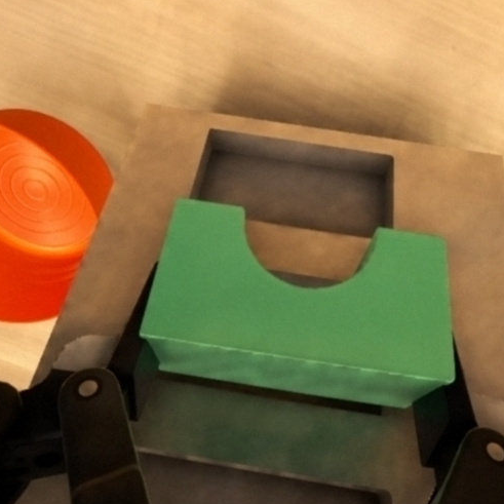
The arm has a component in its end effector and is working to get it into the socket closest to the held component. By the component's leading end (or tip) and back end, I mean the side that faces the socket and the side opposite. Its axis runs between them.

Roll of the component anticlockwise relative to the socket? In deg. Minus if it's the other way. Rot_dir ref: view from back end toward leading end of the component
1

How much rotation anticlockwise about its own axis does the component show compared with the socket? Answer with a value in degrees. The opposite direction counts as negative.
1

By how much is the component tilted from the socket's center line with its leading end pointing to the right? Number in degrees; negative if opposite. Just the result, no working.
0

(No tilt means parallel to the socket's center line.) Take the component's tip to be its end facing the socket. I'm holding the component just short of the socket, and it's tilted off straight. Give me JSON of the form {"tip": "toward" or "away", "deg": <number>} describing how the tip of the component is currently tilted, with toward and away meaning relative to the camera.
{"tip": "away", "deg": 2}

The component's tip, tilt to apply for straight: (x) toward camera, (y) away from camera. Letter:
x
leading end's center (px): [290, 326]
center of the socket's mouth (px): [273, 329]
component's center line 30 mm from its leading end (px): [299, 292]
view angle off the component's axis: 17 degrees
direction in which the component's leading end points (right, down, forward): [-0.06, 0.55, 0.83]
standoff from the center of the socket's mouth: 1.8 mm
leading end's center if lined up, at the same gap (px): [273, 327]
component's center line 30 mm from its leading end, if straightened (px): [299, 289]
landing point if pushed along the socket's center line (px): [289, 328]
